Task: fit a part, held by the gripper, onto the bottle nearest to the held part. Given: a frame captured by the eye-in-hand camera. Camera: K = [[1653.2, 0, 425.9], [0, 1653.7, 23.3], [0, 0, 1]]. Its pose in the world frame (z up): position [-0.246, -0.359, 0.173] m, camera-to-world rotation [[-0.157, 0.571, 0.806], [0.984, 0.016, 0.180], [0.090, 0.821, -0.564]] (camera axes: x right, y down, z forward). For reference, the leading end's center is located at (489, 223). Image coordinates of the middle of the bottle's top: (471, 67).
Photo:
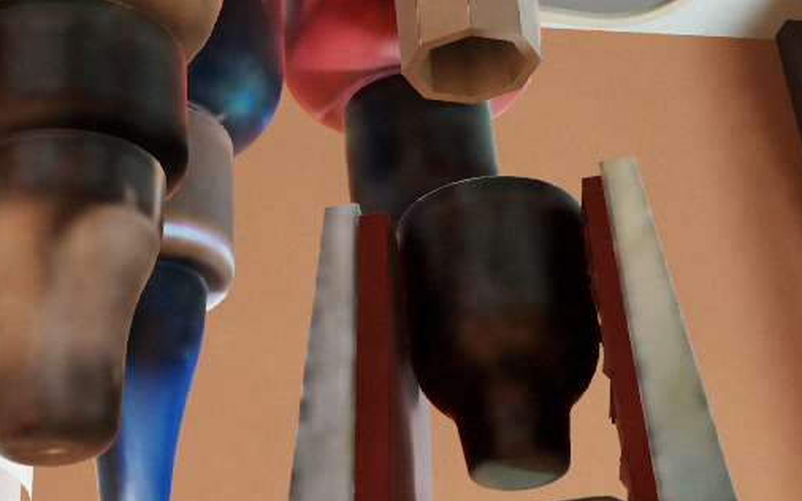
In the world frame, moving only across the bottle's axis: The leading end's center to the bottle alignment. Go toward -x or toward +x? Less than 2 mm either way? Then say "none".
-x
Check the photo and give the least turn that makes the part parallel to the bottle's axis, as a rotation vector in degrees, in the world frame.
[-1, 2, 0]
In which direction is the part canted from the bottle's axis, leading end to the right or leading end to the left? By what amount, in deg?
right, 0.4°
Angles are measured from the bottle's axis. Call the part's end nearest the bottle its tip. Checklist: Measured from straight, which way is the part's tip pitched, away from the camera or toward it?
The tip is pitched 2.6° away from the camera.
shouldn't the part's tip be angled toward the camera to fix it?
yes
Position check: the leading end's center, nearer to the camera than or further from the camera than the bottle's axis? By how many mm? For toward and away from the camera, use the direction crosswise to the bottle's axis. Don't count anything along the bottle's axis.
further, 4.9 mm
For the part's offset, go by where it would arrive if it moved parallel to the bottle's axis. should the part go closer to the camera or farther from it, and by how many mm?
closer to the camera, 4.9 mm
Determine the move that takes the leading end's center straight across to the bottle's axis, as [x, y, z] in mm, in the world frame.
[-4.8, -1.0, 0.0]
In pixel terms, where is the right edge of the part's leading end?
(582, 212)
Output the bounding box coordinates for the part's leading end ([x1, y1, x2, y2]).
[396, 173, 582, 268]
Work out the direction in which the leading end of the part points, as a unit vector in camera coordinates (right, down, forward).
[-0.08, -0.80, 0.60]
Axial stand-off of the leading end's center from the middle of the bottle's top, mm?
16.2 mm
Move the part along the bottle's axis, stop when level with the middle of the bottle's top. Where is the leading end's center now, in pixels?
(473, 91)
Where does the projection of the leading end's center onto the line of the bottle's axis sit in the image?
(488, 200)
